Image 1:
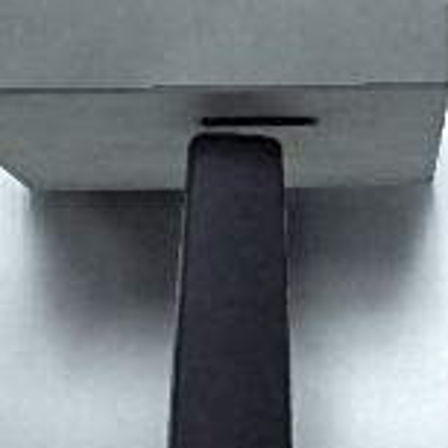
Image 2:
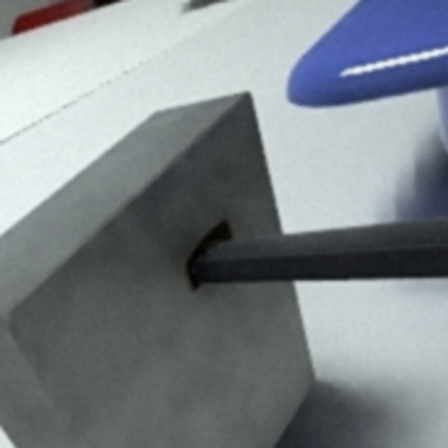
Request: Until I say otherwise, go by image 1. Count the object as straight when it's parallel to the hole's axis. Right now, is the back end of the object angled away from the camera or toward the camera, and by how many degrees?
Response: Toward the camera, 4 degrees
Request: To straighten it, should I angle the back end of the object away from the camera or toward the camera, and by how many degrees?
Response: Away from the camera, 4 degrees
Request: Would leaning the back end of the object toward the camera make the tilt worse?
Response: Yes
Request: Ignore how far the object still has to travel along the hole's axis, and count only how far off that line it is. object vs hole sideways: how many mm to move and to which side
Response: 2 mm, right
